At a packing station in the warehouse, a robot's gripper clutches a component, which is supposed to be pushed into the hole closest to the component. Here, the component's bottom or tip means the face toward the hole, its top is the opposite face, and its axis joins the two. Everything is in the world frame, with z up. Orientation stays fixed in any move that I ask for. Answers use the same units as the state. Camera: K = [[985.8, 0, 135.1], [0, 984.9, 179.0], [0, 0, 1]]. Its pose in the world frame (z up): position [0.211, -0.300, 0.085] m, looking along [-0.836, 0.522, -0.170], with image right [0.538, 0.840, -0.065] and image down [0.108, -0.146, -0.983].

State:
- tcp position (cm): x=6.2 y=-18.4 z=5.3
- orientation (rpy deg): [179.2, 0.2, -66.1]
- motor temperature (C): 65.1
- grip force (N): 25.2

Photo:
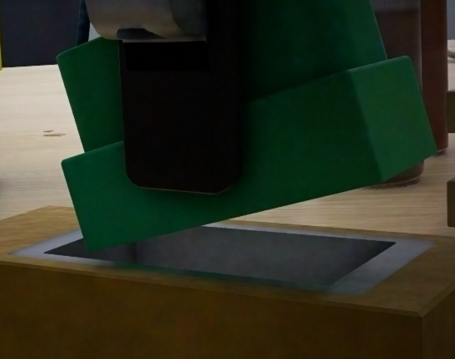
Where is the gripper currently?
x=6.2 y=-18.4 z=5.3

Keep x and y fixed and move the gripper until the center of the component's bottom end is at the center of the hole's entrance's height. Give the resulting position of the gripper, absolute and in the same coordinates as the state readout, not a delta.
x=6.2 y=-18.4 z=4.2

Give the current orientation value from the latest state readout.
[179.2, 0.2, -66.1]

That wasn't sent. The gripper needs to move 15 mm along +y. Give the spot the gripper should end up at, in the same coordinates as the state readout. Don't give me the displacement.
x=6.2 y=-16.9 z=5.3
